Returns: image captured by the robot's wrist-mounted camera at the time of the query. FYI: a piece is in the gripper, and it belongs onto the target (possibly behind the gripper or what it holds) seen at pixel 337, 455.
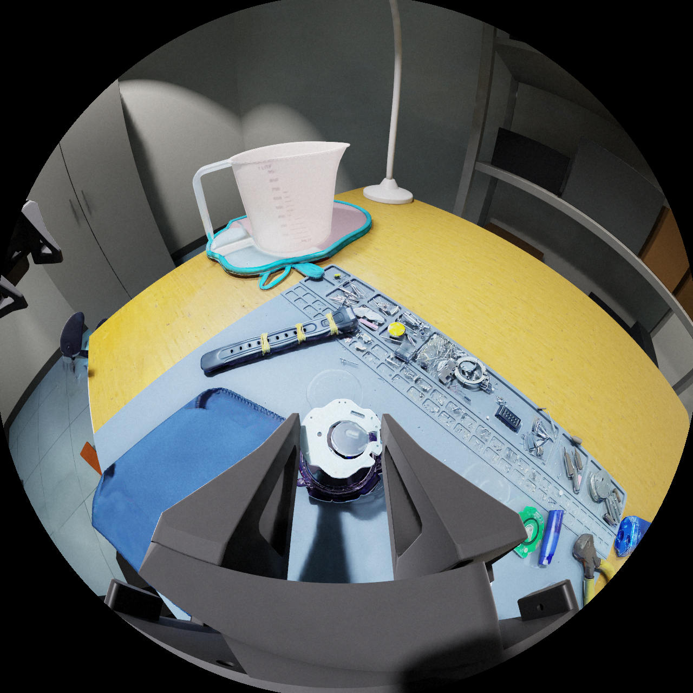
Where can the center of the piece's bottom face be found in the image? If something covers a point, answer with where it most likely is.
(341, 438)
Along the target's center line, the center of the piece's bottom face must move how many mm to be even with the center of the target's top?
Unclear when looking along the axis: about 28 to 44 mm. A look from the side would help.
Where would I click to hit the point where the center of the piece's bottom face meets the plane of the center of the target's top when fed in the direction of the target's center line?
(341, 451)
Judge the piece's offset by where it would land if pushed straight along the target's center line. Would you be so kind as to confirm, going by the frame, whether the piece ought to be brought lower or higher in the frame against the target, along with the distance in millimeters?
Lower, 2.1 mm
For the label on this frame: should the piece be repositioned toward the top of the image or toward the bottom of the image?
Bottom
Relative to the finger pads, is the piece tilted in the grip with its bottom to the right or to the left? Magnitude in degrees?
Can't tell exactly from this view: probably between 26° left and 7° right. I'd look again from closer, or from another side.
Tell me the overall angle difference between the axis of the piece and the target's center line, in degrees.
2
